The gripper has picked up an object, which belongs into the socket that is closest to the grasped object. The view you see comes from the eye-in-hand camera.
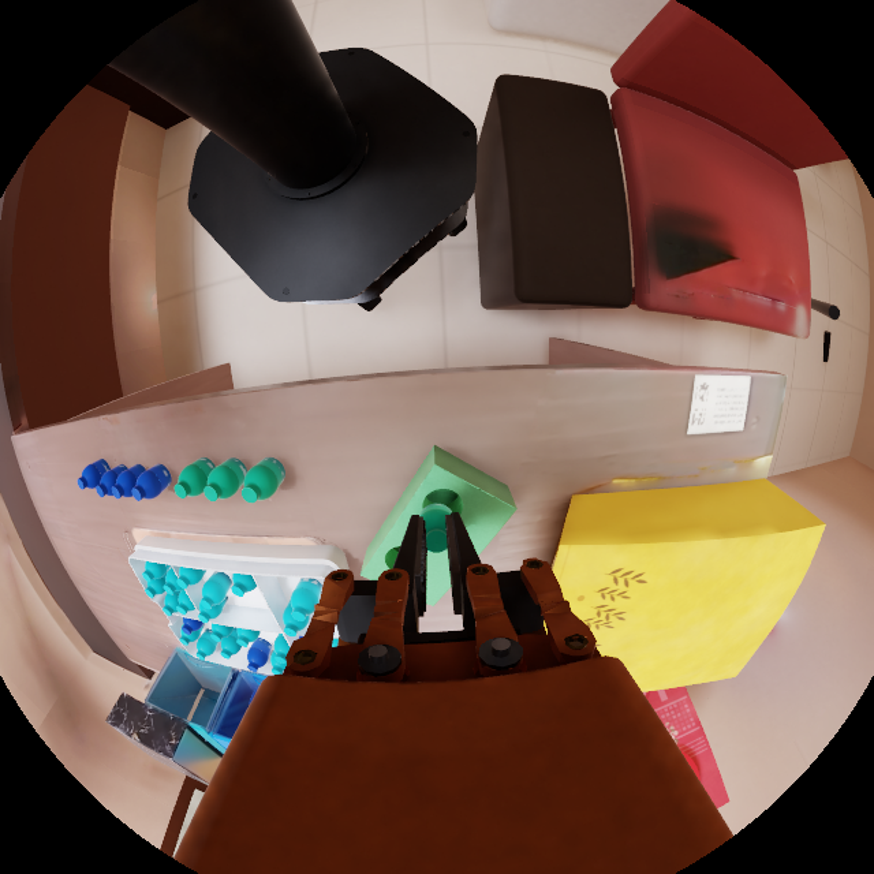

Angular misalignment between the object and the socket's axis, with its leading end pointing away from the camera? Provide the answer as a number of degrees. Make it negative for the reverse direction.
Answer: 17

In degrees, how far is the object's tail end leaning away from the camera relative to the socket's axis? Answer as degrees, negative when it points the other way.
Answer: -17

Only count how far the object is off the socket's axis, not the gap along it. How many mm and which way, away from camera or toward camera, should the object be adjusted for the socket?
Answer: 7.8 mm toward the camera.

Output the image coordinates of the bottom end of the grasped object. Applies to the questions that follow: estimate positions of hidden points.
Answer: (436, 520)

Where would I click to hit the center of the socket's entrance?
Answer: (442, 506)

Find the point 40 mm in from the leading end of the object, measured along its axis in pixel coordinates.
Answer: (436, 541)

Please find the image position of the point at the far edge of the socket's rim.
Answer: (443, 523)

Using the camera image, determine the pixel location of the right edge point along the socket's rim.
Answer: (463, 506)

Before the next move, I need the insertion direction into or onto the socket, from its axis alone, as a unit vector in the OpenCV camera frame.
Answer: [-0.01, -0.34, 0.94]

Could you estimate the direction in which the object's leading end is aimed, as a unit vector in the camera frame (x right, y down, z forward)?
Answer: [-0.01, -0.05, 1.00]

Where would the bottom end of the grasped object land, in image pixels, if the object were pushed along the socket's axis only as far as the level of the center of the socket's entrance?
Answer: (436, 517)

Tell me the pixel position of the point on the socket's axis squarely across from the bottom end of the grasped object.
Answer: (442, 510)
